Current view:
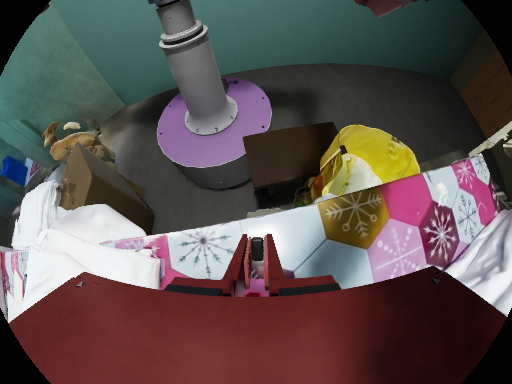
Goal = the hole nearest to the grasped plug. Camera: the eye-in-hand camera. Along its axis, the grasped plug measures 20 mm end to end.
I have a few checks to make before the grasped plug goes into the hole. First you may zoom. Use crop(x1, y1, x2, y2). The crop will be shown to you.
crop(220, 220, 320, 320)
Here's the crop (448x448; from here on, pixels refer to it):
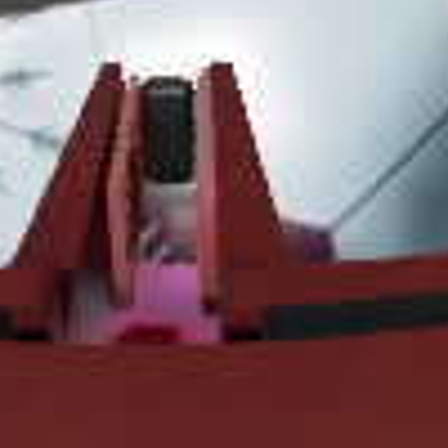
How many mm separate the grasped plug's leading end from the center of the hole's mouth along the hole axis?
37.5 mm
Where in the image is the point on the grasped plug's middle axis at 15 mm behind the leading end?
(167, 104)
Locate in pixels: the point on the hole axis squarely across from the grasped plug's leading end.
(142, 174)
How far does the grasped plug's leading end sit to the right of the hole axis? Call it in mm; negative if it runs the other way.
4.9
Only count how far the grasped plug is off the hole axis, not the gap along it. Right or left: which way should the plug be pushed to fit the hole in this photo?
It should be pushed to the left.
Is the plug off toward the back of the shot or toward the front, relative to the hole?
Toward the front
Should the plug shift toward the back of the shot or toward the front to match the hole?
Toward the back
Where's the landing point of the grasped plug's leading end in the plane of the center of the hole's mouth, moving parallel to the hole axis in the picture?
(177, 349)
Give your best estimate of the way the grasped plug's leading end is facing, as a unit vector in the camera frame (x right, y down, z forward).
[0.04, 0.99, 0.11]
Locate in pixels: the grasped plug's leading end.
(170, 181)
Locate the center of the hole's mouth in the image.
(152, 340)
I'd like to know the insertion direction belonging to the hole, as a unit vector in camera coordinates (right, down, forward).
[0.04, 0.99, 0.10]
